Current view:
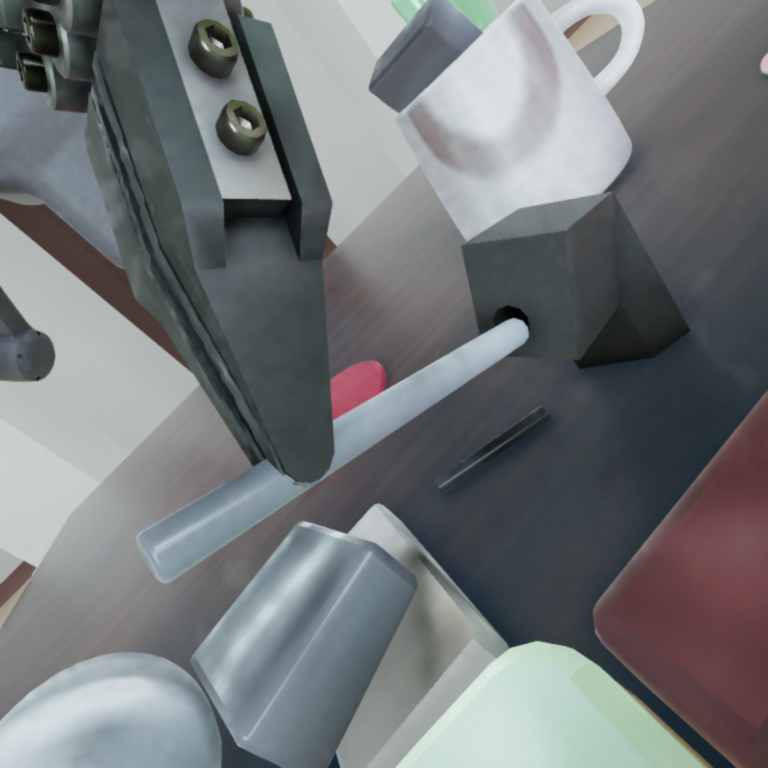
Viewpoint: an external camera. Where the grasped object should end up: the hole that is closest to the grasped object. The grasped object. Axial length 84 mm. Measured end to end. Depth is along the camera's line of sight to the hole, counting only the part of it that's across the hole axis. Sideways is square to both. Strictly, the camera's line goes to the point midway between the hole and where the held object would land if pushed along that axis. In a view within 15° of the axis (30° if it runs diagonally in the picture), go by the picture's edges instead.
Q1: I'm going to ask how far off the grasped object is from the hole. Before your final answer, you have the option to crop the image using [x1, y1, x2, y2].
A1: [440, 270, 590, 420]
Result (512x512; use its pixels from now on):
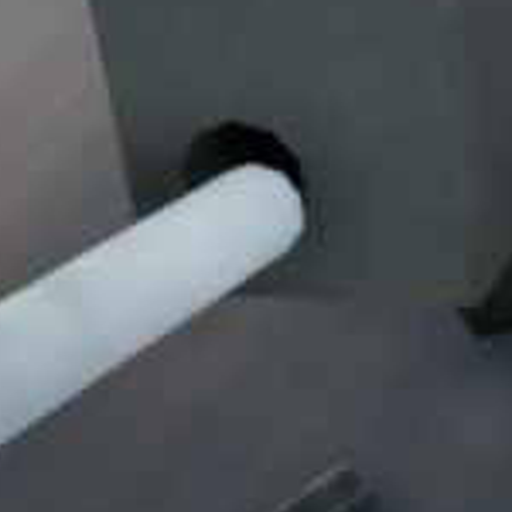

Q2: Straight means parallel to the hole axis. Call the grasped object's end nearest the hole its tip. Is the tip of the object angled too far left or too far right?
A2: Too far right

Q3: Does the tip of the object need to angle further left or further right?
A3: Further left

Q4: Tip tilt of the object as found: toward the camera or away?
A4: As found, the tip is tilted 3° away from the camera.

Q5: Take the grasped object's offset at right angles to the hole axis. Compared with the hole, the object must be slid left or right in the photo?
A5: Left

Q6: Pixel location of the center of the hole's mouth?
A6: (242, 183)

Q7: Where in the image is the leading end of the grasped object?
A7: (262, 207)

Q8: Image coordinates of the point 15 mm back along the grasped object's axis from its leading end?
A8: (142, 283)

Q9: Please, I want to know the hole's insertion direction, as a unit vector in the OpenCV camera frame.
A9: [0.60, -0.50, 0.62]

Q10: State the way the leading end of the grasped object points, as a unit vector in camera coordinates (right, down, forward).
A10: [0.67, -0.38, 0.64]

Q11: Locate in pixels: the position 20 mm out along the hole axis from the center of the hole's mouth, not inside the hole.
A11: (99, 322)

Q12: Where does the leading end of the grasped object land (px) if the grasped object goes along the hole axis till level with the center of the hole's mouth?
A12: (275, 194)

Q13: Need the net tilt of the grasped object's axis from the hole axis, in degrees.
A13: 8
